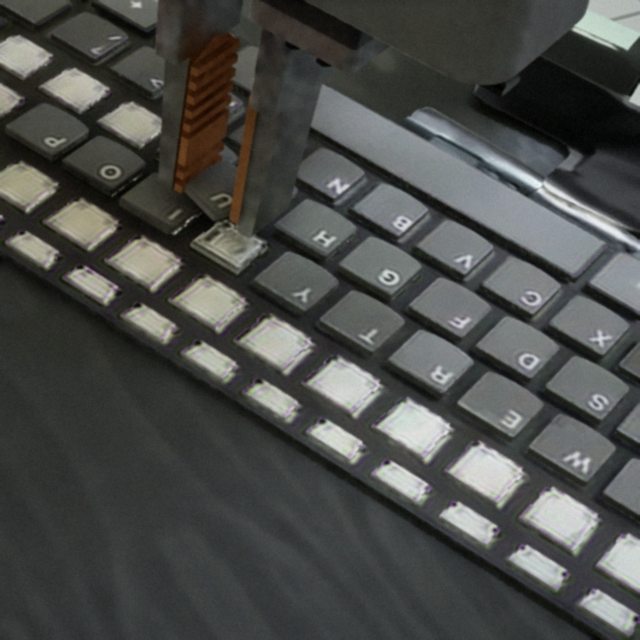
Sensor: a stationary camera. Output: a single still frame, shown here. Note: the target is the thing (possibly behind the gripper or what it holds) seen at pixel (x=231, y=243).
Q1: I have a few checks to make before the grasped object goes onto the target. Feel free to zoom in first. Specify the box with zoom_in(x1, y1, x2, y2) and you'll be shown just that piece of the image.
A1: zoom_in(180, 160, 340, 320)
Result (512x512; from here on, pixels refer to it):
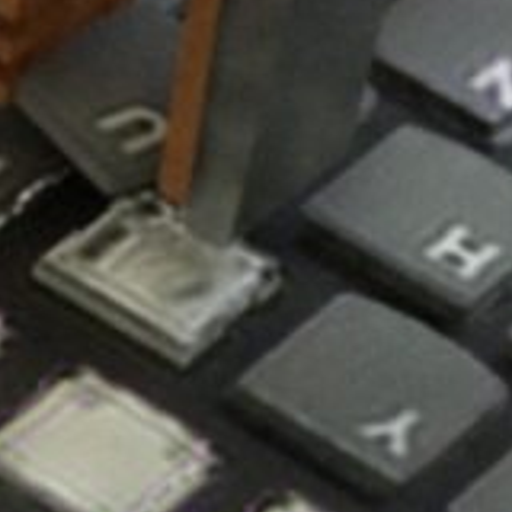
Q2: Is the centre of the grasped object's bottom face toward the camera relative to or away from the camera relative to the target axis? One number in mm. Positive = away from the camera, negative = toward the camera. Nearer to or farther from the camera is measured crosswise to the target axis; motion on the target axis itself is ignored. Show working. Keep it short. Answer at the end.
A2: Leading end at (133, 104), target at (163, 265)
Gap along the axis ≈ 7.8 mm
Pushed straight on, it lands at (119, 184)
Its miss has a component of 73.0 px away from the camera
Scale that way ≈ 8.85 px/mm
Offset = 73.0 / 8.85 = 8.2 mm
So: 8.2
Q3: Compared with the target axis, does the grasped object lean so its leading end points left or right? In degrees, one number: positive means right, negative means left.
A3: 1
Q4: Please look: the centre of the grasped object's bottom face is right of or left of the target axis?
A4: left
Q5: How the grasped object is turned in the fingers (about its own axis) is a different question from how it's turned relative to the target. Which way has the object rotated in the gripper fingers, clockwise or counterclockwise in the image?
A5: Clockwise
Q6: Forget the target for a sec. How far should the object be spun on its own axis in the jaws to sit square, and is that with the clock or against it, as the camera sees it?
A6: 18 degrees against the clock
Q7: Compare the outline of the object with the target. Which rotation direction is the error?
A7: Clockwise
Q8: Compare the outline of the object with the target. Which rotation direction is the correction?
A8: Counterclockwise
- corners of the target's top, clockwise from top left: (34, 264), (142, 179), (291, 267), (184, 355)
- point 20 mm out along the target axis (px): (200, 58)
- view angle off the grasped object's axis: 50°
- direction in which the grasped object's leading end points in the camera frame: [-0.15, 0.72, 0.68]
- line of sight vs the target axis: 49°
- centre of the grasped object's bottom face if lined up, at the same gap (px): (177, 186)
